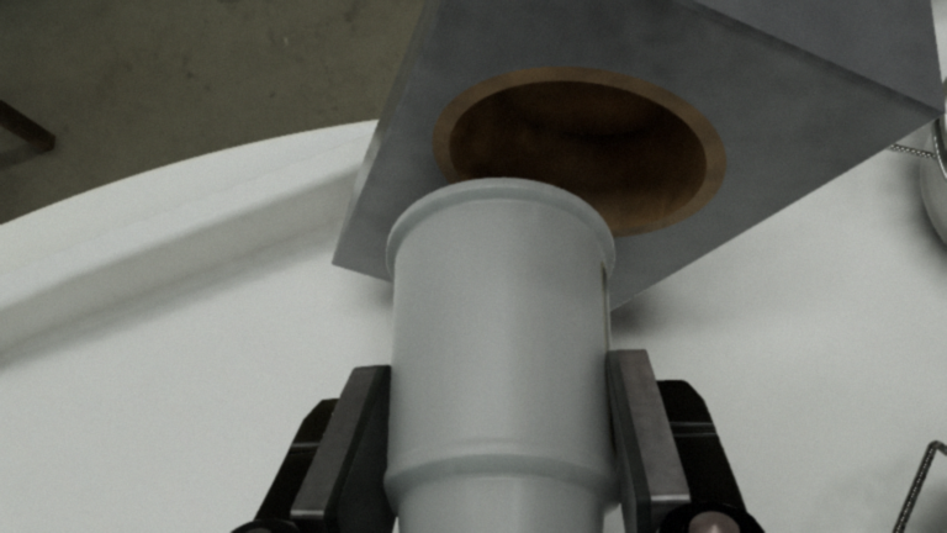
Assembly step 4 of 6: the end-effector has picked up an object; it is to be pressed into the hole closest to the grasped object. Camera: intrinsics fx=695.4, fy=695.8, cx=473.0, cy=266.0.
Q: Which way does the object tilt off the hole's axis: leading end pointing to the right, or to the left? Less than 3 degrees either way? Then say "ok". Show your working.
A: Leading end at (499, 256)
50 mm back along its center line: (500, 496)
If it were straight, that would be at (454, 507)
The difference has a component of 44.9 px to the right
At about 5.91 px/mm, that's 44.9 / 5.91 = 7.6 mm
Its rear end leans asin(7.6 / 50) = 9° that way, so its leading end points to the left
=> Left
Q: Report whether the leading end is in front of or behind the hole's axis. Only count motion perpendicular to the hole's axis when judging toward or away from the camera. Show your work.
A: Leading end at (499, 256), hole at (573, 167)
Gap along the axis ≈ 11.9 mm
Pushed straight in, it lands at (508, 207)
Its miss has a component of 49.3 px away from the viewer
Scale that way ≈ 2.66 px/mm
Offset = 49.3 / 2.66 = 18.5 mm
=> Behind
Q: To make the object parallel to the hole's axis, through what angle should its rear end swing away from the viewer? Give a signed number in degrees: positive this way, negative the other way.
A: +13
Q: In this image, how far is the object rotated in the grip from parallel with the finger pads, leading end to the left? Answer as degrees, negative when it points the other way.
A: -1
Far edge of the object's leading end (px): (496, 319)
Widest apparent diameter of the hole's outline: 259 px
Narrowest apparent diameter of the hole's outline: 148 px
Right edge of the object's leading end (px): (611, 261)
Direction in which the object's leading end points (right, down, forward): [0.02, -0.79, 0.62]
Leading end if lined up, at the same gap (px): (565, 221)
